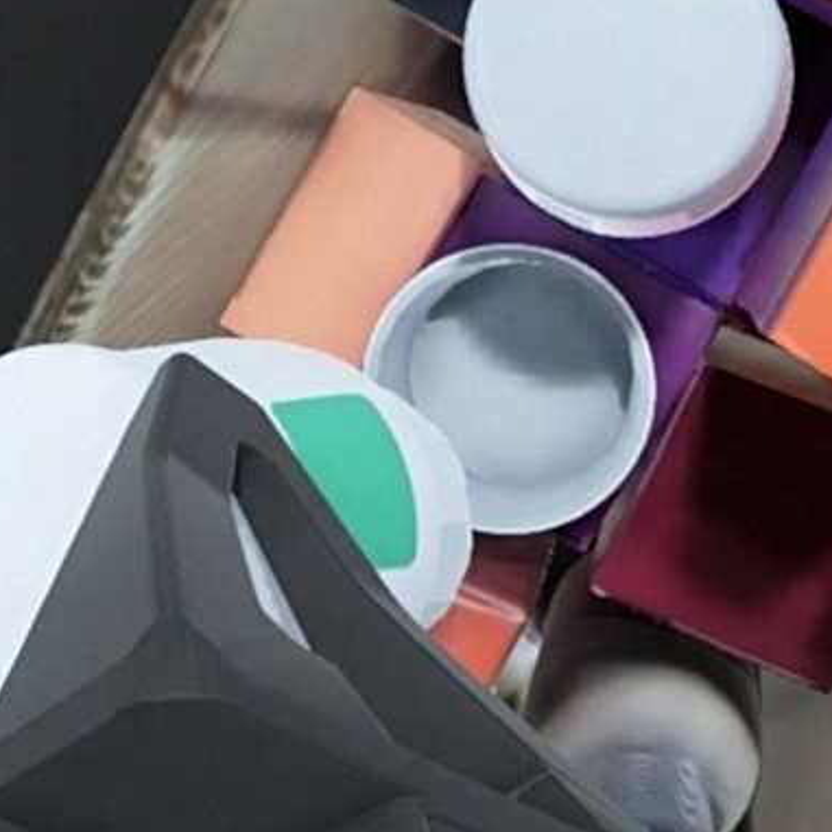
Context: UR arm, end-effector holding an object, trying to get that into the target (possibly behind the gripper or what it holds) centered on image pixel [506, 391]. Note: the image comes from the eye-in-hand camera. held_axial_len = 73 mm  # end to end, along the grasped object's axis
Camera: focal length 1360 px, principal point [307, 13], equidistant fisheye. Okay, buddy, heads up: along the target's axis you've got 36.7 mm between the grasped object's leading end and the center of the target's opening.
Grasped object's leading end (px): [340, 523]
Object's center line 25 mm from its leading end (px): [256, 528]
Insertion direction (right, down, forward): [0.27, 0.12, 0.96]
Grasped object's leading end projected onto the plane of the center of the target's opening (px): [389, 475]
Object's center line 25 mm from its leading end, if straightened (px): [297, 564]
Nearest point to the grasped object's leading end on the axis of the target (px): [476, 427]
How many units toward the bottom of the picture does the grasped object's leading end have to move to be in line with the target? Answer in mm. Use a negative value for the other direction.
-16
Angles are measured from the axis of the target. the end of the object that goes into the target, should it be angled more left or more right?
left
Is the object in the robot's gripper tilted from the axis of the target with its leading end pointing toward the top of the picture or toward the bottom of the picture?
Down
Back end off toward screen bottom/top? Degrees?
Toward screen top, 11°
